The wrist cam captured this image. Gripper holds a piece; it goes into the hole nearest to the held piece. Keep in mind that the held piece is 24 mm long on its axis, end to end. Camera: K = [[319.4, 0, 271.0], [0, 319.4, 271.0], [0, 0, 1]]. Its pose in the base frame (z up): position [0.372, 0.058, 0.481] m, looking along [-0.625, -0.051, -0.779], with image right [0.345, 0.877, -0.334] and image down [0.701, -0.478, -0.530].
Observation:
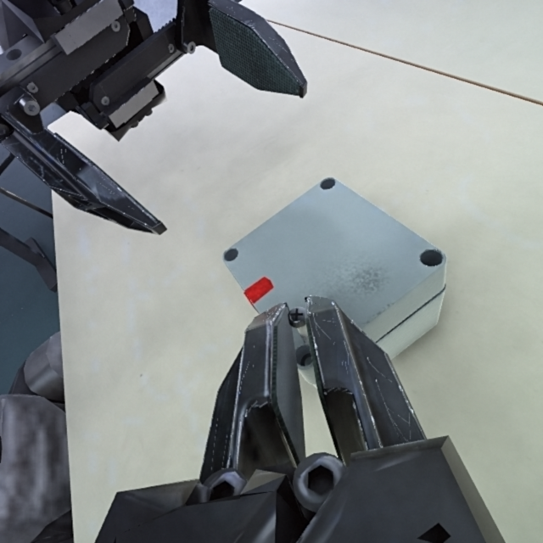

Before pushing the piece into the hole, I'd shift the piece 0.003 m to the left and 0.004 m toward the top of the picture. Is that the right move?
No. That move goes the wrong way. Swing the piece's rear end 4° to the left, pivoting on its leading end. Move the piece 0.003 m to the left and 0.004 m toward the bottom of the picture. Then slide it straight in.
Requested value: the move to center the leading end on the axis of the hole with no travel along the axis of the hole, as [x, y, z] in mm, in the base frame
[2.6, -4.3, 0.0]
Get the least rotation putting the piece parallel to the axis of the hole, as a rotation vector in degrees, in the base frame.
[3, -1, 0]
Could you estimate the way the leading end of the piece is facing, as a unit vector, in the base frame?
[-0.02, -0.06, -1.00]
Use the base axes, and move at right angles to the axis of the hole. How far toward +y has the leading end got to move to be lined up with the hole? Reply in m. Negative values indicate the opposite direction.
-0.004
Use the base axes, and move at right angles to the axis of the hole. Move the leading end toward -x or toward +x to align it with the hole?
+x
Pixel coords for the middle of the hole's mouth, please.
(304, 355)
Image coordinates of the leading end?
(309, 341)
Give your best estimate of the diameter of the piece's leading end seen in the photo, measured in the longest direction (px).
11 px
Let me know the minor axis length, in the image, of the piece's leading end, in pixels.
10 px
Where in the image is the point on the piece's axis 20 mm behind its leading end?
(299, 319)
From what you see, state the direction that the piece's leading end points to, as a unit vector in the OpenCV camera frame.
[0.27, 0.54, 0.79]
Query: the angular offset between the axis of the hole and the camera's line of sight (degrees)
24°
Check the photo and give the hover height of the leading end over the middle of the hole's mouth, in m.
0.002 m
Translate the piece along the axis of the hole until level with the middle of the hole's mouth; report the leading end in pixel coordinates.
(311, 344)
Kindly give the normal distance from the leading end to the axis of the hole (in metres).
0.005 m
